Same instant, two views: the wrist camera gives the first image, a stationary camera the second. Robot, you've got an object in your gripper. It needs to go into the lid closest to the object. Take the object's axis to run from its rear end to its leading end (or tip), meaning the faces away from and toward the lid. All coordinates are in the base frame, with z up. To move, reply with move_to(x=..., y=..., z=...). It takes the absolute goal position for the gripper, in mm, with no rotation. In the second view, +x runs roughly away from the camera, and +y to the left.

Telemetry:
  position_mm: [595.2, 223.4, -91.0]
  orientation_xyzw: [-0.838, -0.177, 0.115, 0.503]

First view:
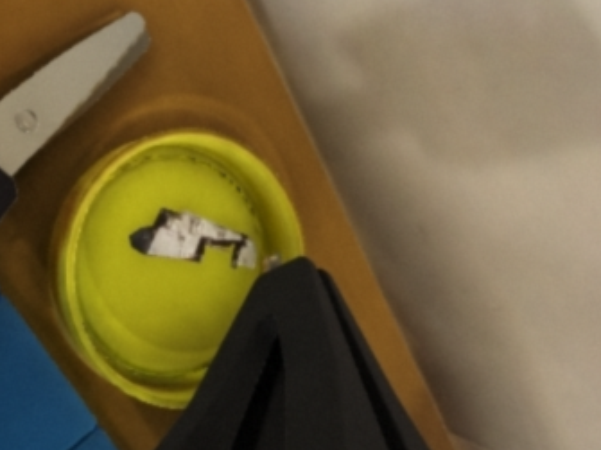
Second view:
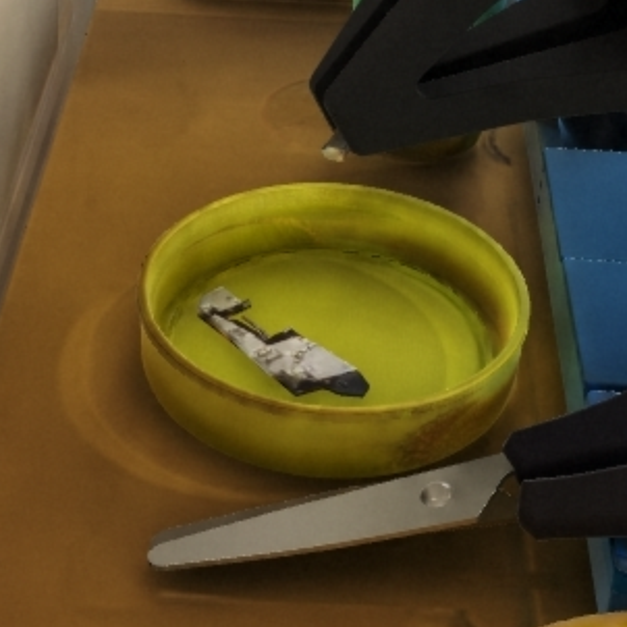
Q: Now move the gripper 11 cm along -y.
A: move_to(x=595.2, y=113.4, z=-91.0)
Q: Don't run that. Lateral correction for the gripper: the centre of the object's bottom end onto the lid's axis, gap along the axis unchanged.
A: move_to(x=596.5, y=222.8, z=-91.0)
